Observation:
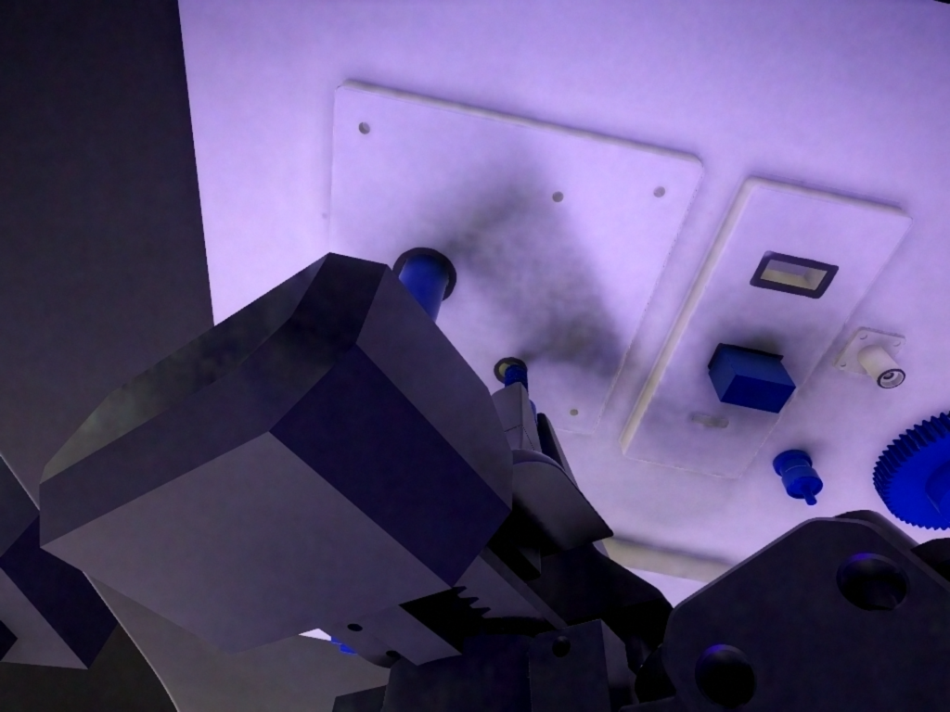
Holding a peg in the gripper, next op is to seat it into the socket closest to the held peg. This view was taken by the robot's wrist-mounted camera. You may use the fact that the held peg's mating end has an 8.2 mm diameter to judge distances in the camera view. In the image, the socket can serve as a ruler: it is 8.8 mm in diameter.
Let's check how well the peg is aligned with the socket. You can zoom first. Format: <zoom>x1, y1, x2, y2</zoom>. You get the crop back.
<zoom>460, 320, 560, 420</zoom>
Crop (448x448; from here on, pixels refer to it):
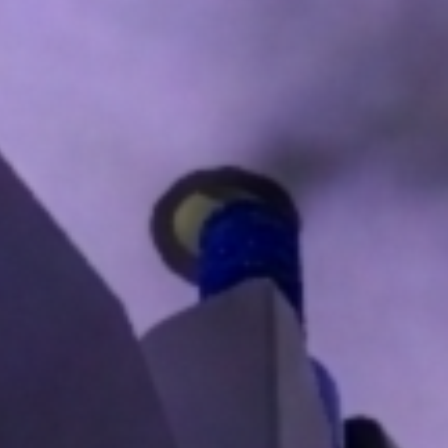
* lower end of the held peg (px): (248, 236)
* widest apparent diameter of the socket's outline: 104 px
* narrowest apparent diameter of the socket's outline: 82 px
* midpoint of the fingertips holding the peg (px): (253, 375)
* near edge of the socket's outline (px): (227, 186)
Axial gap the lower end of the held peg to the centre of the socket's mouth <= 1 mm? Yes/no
no
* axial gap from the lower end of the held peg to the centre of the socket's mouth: 5.4 mm
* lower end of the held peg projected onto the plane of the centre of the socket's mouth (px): (251, 197)
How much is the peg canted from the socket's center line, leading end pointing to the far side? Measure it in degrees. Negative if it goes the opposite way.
-1.2
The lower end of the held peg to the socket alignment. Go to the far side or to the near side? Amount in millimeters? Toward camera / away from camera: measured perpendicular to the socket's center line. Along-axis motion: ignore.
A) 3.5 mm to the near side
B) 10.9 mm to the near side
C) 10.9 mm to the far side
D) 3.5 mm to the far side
D
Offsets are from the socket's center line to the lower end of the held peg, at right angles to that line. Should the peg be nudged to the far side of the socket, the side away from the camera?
Yes
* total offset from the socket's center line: 4.0 mm
